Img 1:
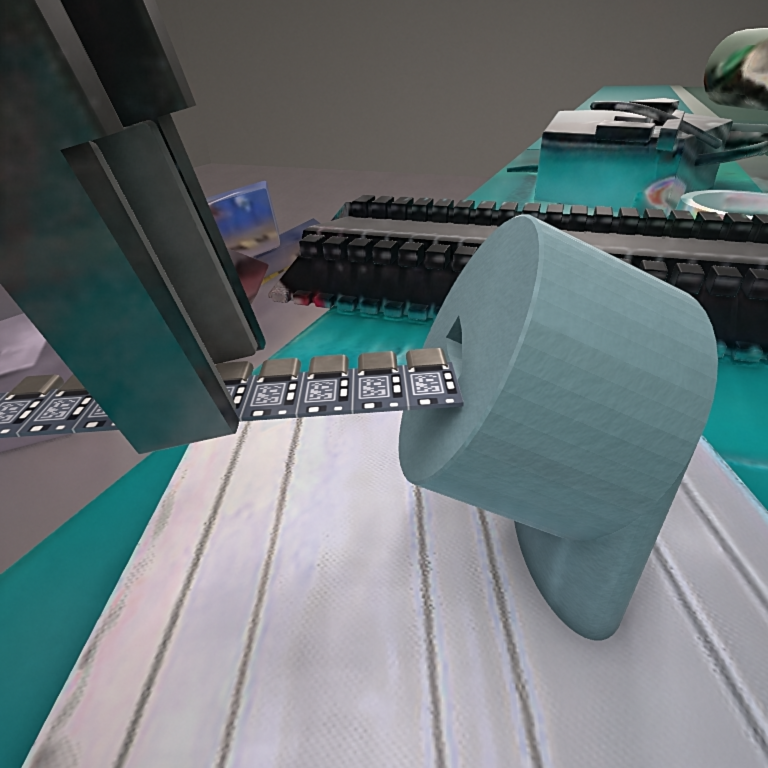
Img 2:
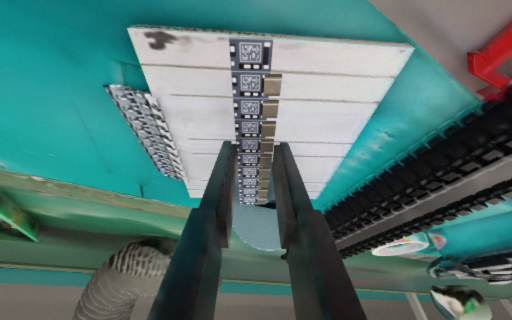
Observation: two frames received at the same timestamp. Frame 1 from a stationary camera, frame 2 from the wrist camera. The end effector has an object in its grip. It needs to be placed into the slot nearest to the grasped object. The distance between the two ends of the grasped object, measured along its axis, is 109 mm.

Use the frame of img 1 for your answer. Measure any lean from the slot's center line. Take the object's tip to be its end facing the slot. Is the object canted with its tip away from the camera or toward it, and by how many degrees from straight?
Tip toward the camera, 7°
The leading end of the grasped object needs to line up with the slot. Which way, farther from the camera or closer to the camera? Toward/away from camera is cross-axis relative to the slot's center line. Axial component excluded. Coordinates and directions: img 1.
farther
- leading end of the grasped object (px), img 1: [456, 376]
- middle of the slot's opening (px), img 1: [455, 348]
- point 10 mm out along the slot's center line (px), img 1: [417, 332]
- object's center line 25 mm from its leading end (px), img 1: [337, 385]
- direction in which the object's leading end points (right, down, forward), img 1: [1.00, -0.08, 0.01]
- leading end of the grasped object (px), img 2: [252, 204]
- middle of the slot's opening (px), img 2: [269, 204]
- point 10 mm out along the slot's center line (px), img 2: [272, 203]
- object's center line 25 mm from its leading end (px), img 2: [253, 184]
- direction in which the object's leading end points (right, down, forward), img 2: [-0.01, 0.69, 0.73]
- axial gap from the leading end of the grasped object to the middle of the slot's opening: 1 mm
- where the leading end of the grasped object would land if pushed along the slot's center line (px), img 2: [252, 204]
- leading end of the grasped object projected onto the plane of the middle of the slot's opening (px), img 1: [460, 378]
